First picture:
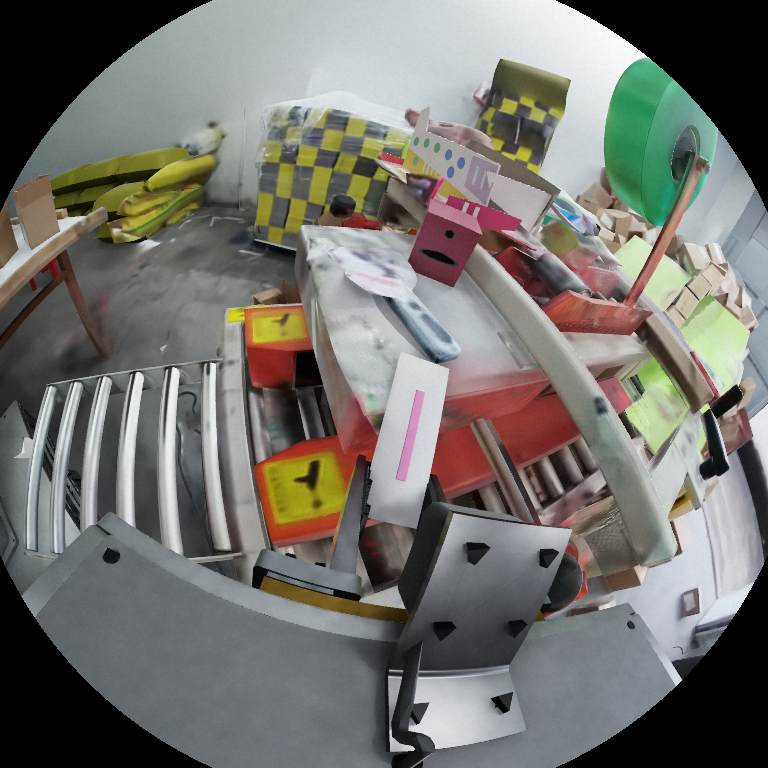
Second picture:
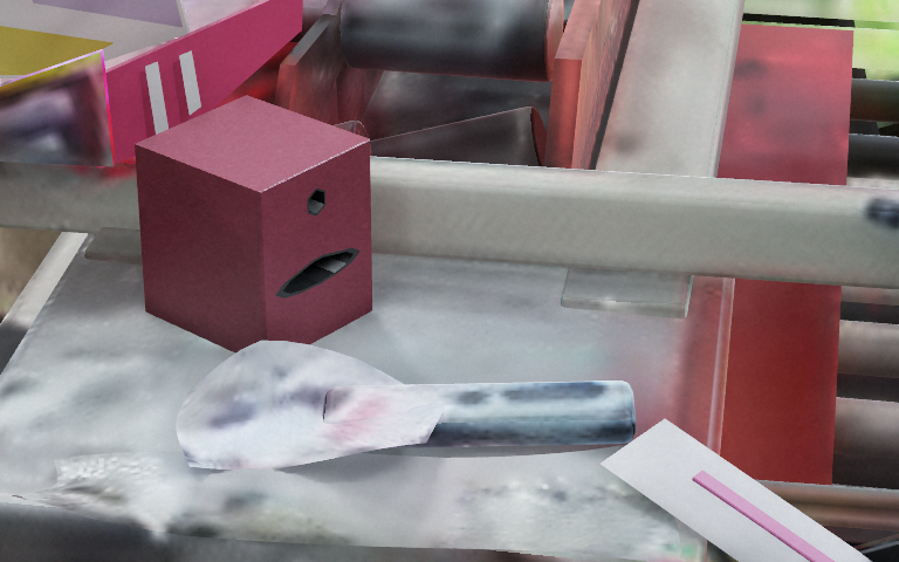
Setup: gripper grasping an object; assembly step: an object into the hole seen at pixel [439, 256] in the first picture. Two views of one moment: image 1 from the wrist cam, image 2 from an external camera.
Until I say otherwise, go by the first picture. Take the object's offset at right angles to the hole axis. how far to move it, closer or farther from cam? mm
closer, 14.4 mm
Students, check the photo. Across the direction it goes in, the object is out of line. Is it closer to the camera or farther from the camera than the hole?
Farther
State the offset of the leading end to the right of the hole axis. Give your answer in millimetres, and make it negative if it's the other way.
-2.8
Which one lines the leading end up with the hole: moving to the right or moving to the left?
right
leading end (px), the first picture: (425, 360)
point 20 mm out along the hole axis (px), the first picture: (438, 266)
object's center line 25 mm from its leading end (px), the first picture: (417, 399)
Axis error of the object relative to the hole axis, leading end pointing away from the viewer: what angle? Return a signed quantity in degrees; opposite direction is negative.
-14
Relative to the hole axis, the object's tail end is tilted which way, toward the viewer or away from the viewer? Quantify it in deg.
14° away
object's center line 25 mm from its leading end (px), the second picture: (705, 491)
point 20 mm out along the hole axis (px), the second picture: (369, 291)
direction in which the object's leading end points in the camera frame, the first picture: [0.24, -0.87, 0.43]
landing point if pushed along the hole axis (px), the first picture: (434, 271)
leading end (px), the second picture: (632, 440)
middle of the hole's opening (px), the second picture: (318, 271)
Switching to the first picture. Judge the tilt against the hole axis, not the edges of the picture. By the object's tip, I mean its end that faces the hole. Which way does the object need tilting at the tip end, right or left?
Left
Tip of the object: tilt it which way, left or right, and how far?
4° to the left
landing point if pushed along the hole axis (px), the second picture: (324, 312)
